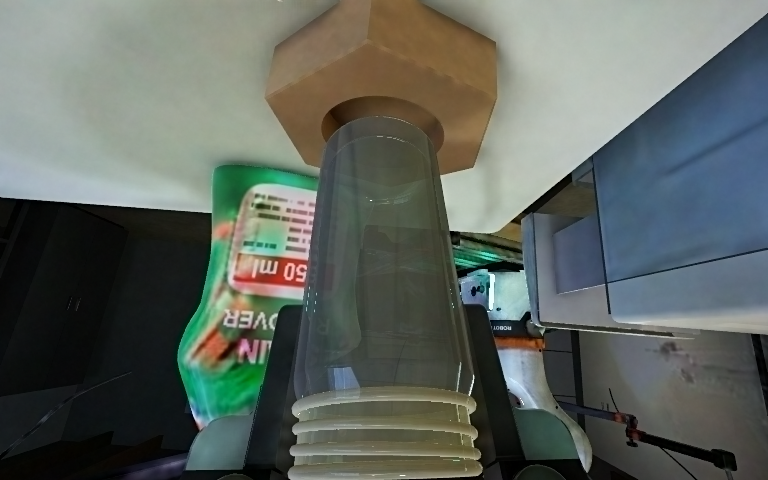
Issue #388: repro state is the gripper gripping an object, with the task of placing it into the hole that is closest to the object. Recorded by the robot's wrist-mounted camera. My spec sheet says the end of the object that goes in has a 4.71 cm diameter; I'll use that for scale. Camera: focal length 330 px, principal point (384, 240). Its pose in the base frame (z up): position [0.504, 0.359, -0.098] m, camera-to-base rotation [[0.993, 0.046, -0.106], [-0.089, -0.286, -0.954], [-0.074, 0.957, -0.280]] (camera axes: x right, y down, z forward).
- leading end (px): (379, 162)
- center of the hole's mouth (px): (382, 138)
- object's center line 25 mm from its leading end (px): (380, 207)
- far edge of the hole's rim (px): (379, 167)
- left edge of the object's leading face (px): (323, 159)
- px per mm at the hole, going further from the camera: 1.3
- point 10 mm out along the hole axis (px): (380, 159)
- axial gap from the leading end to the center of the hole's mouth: 11.7 mm
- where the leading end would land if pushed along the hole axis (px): (381, 137)
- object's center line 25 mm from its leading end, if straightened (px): (374, 218)
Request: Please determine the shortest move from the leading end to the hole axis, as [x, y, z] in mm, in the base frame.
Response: [0.4, -0.4, 0.0]
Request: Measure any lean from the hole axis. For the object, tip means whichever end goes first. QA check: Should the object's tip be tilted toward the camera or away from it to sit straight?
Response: The tip should be tilted 19° toward the camera.
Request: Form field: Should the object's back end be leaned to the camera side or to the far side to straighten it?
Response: The back end should be leaned 19° to the far side.
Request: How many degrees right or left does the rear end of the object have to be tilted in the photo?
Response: 4° left.
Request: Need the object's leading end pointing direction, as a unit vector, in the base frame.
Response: [-0.12, -0.31, -0.94]
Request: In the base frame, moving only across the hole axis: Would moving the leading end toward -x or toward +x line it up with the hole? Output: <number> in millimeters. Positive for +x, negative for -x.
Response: 0.4
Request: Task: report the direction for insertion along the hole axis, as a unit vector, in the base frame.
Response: [0.00, 0.00, -1.00]
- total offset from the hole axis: 0.6 mm
